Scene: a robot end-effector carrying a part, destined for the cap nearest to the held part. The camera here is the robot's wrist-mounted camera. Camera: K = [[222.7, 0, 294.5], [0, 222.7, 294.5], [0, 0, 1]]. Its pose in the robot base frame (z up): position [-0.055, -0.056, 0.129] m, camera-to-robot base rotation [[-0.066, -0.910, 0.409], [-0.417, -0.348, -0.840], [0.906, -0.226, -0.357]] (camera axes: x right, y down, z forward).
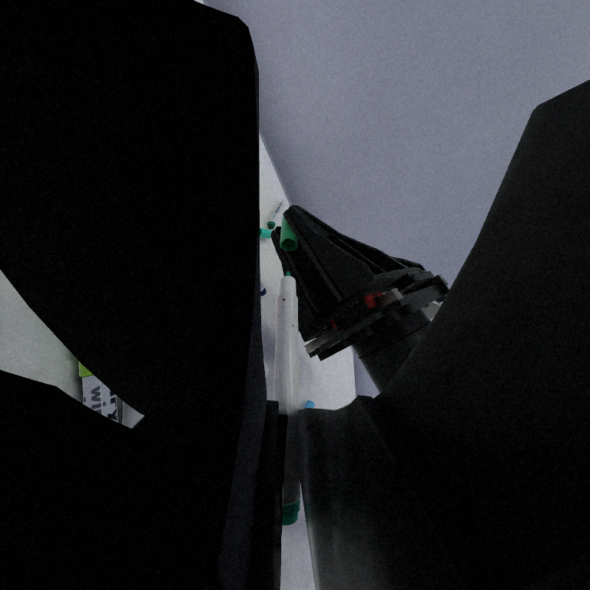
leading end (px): [288, 271]
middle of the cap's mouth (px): [288, 244]
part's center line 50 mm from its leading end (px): [287, 352]
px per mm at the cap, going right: 1.5
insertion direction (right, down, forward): [0.00, -0.77, 0.63]
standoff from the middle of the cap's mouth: 25.7 mm
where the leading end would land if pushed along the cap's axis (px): [288, 245]
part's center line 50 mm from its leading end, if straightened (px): [286, 346]
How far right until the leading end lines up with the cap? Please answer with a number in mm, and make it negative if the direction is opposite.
0.0
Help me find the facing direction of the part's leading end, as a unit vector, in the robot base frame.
[0.99, -0.11, 0.02]
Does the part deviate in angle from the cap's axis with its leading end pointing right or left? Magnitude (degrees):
left, 1°
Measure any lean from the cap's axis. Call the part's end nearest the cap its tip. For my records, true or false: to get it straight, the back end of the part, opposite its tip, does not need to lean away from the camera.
True
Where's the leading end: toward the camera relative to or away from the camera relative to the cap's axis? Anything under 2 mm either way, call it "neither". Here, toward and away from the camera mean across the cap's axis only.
neither
